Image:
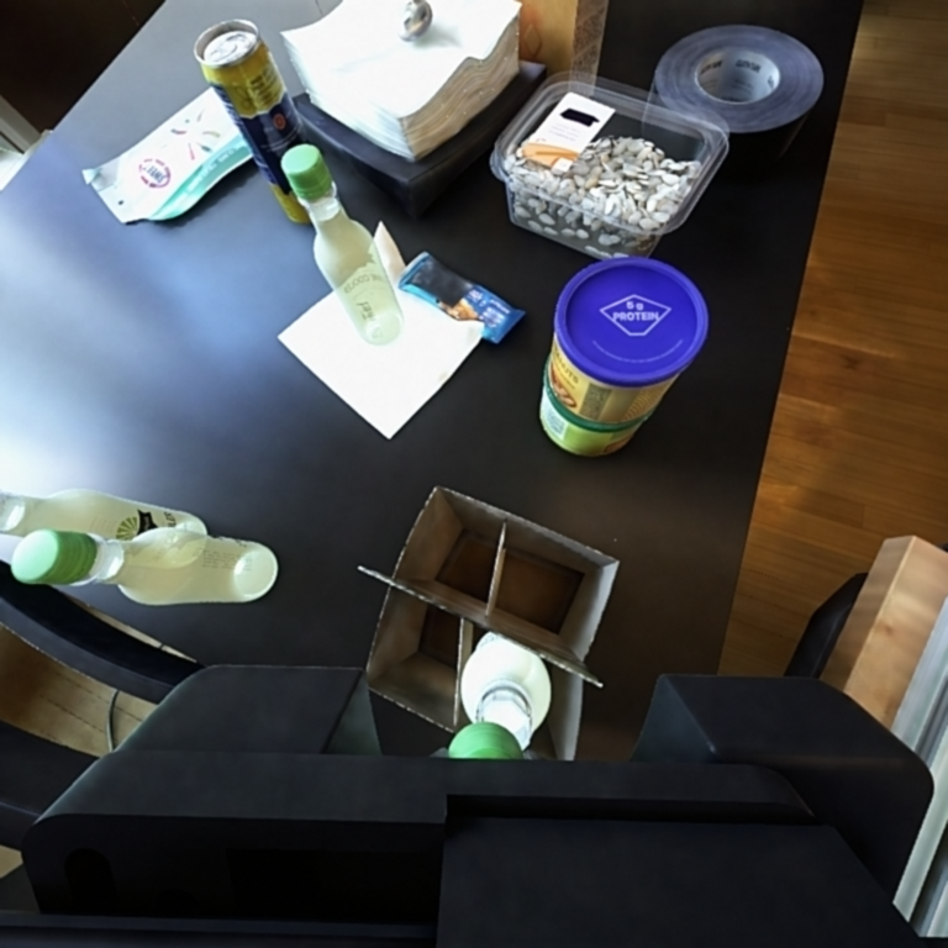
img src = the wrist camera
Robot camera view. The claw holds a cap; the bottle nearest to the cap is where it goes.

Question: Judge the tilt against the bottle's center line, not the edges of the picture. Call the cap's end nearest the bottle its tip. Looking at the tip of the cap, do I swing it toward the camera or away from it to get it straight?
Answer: Away

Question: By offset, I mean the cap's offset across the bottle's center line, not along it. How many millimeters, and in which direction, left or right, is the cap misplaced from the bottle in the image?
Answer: 5 mm, left

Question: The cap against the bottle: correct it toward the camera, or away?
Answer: toward the camera

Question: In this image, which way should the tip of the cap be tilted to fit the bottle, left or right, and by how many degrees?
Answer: Right, 7 degrees
